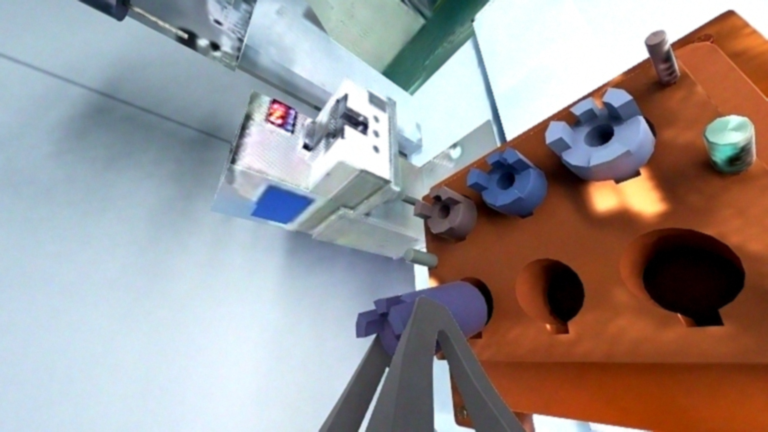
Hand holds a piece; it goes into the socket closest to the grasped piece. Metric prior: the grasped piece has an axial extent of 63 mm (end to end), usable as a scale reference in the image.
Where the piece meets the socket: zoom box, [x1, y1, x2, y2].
[340, 210, 540, 410]
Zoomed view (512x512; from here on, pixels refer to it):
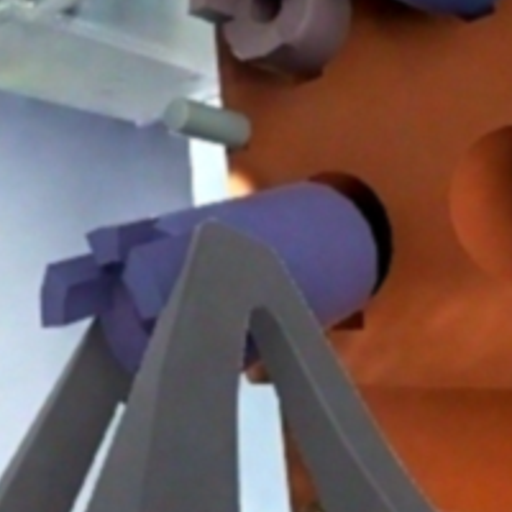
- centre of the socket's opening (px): (334, 247)
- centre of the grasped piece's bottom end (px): (314, 247)
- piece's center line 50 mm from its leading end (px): (156, 305)
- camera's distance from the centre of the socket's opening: 16.7 cm
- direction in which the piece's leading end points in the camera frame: [0.72, 0.04, 0.69]
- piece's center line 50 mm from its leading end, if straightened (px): (134, 223)
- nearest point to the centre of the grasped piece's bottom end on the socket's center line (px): (314, 244)
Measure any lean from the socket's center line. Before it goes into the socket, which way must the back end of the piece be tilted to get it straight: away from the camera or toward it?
The back end must be tilted 7° away from the camera.
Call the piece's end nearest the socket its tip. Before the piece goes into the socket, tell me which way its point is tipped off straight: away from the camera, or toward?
Away
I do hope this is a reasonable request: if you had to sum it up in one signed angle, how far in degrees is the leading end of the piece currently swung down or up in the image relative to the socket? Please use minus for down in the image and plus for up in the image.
+14°
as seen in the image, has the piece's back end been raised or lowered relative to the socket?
it's been lowered.
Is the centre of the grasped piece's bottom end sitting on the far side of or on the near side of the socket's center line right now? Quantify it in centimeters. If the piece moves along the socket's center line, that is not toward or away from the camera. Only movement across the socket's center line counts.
0.0 cm
